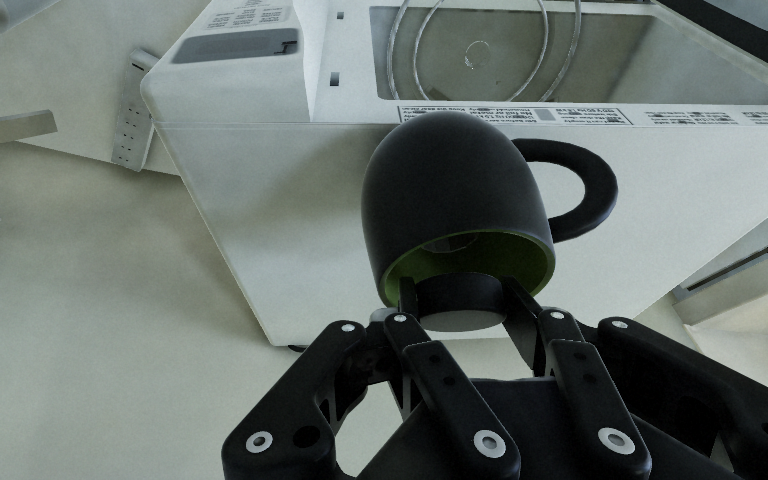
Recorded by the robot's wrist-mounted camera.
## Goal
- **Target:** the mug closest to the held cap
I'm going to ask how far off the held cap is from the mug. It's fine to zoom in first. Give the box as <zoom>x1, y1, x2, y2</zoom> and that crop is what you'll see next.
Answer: <zoom>280, 60, 630, 410</zoom>
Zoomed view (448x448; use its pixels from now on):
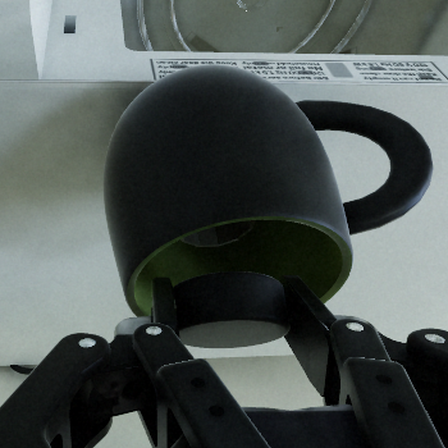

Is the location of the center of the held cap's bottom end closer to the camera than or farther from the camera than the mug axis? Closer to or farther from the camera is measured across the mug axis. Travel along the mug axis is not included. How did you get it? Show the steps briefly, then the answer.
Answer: Leading end at [224, 291], mug at [236, 288]
Gap along the axis ≈ 4.9 mm
Pushed straight in, it lands at [221, 280]
Its miss has a component of 10.9 px closer to the camera
Scale that way ≈ 1.32 px/mm
Offset = 10.9 / 1.32 = 8.3 mm
So: closer

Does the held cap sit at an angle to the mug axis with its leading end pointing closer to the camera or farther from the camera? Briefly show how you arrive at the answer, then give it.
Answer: Leading end at [224, 291]
10 mm back along its center line: [226, 316]
If it were straight, that would be at [229, 314]
The difference has a component of 2.3 px farther from the camera
At about 1.27 px/mm, that's 2.3 / 1.27 = 1.8 mm
Its rear end leans asin(1.8 / 10) = 10° that way, so its leading end points closer to the camera
So: closer

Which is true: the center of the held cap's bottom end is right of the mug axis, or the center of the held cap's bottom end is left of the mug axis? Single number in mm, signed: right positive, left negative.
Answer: -4.7

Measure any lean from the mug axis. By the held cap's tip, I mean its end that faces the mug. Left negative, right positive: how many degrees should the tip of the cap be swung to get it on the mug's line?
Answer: -6°

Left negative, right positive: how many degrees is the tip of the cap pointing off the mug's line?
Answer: 6°

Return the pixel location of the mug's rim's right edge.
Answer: [344, 266]

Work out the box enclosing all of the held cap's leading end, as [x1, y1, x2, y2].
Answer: [168, 269, 282, 308]

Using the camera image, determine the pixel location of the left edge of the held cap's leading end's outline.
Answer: [168, 296]

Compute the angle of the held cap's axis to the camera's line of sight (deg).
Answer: 70

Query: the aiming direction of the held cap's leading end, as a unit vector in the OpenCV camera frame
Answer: [0.00, -0.88, 0.47]
